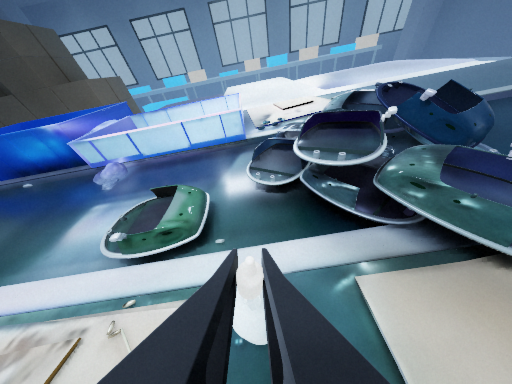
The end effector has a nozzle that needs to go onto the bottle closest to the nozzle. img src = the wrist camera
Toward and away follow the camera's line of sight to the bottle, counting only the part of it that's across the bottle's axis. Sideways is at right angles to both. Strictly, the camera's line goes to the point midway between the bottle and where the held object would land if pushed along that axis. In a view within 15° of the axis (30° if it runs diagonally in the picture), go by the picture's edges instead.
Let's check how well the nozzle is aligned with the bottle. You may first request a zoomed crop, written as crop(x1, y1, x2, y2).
crop(210, 230, 310, 330)
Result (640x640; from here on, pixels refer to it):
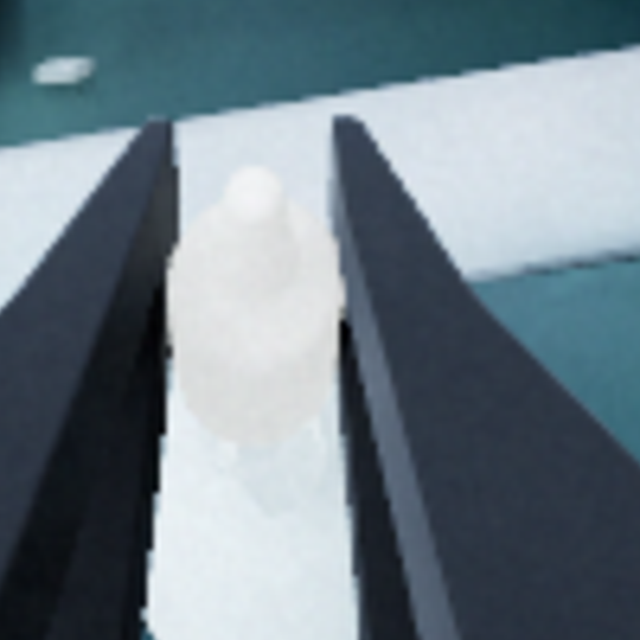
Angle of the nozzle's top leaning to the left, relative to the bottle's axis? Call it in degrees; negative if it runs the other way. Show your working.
Leading end at (256, 349)
30 mm back along its center line: (245, 218)
If it were straight, that would be at (192, 224)
The difference has a component of 49.6 px to the right
At about 12.54 px/mm, that's 49.6 / 12.54 = 4.0 mm
Its top leans asin(4.0 / 30) = 8° that way, so its leading end points to the left
Final answer: -8
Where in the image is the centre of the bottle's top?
(250, 413)
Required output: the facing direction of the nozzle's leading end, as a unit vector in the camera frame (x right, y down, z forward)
[0.00, 0.76, 0.65]
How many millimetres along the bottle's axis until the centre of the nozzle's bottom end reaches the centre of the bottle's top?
17.8 mm
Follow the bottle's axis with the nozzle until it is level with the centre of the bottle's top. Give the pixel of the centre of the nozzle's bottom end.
(283, 403)
